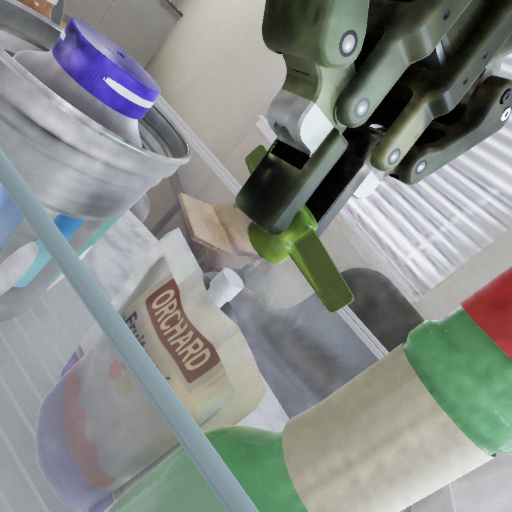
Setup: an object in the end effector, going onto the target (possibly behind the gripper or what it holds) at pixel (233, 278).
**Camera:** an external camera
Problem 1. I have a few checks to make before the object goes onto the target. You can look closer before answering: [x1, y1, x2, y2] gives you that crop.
[180, 170, 340, 330]
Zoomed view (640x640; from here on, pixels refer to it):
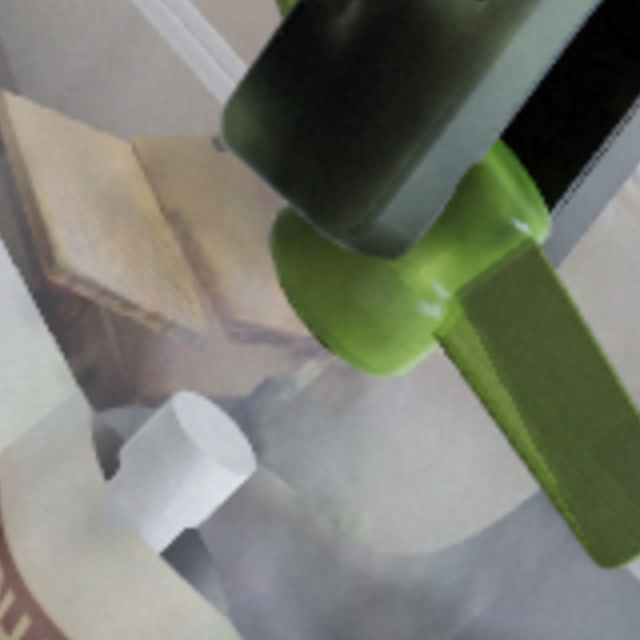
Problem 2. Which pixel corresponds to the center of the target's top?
(215, 432)
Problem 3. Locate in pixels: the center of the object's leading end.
(322, 305)
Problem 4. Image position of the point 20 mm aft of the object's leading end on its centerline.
(502, 170)
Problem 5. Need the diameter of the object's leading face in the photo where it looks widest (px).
194 px
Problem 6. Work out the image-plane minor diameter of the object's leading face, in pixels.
72 px
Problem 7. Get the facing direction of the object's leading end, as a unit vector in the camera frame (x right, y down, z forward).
[-0.74, 0.55, 0.39]
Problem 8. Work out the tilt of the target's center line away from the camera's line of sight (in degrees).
67 degrees
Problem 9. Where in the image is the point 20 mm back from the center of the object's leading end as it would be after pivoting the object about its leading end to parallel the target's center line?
(485, 144)
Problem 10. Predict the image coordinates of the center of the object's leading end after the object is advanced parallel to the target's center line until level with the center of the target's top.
(216, 410)
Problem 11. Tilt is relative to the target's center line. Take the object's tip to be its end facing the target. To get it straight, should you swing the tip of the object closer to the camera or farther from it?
closer
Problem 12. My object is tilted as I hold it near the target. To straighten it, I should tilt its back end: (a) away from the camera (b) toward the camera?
a
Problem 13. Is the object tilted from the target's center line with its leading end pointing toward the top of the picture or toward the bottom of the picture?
Up
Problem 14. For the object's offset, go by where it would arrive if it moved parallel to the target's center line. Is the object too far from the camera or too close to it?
Too far from the camera, by 3.7 mm.
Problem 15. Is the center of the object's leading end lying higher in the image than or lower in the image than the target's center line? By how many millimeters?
Higher, 1.4 mm
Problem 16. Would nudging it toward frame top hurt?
Yes
